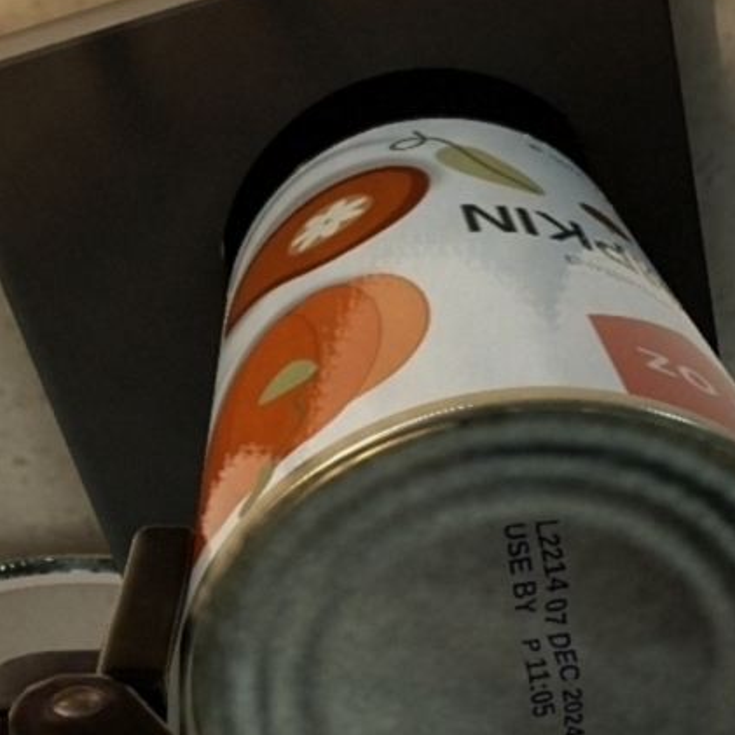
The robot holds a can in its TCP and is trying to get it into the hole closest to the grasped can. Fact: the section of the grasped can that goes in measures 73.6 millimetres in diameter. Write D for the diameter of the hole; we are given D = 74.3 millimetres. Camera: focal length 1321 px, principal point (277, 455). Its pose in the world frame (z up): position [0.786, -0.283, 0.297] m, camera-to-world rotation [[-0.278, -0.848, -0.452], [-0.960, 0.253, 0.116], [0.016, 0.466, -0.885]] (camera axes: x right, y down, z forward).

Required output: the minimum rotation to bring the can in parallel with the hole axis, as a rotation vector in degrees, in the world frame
[2, 0, 0]

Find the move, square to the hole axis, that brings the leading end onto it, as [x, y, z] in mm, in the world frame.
[5.6, -0.8, 0.0]

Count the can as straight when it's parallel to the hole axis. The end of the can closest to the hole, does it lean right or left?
It leans right.

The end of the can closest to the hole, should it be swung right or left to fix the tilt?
It should be swung left.

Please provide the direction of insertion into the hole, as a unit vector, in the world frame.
[0.00, 0.00, -1.00]

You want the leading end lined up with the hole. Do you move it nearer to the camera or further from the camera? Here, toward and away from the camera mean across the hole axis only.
Nearer

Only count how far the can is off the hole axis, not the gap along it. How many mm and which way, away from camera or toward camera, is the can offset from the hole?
5.6 mm away from the camera.

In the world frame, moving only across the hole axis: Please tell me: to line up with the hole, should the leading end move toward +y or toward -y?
-y

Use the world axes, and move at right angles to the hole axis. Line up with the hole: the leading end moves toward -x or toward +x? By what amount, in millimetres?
+x, 5.6 mm

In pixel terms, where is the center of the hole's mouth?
(422, 274)

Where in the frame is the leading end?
(429, 318)

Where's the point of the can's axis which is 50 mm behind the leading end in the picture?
(459, 445)

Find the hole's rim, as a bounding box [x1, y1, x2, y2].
[220, 68, 624, 453]

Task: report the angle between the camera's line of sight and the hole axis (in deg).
21.2 deg

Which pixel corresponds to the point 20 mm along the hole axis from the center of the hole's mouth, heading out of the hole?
(435, 314)

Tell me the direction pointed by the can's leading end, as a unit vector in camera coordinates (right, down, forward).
[0.01, -0.47, 0.88]

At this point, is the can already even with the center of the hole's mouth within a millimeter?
No

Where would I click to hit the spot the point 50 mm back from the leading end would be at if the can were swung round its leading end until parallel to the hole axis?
(469, 445)

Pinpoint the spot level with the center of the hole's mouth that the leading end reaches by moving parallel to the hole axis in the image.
(425, 302)
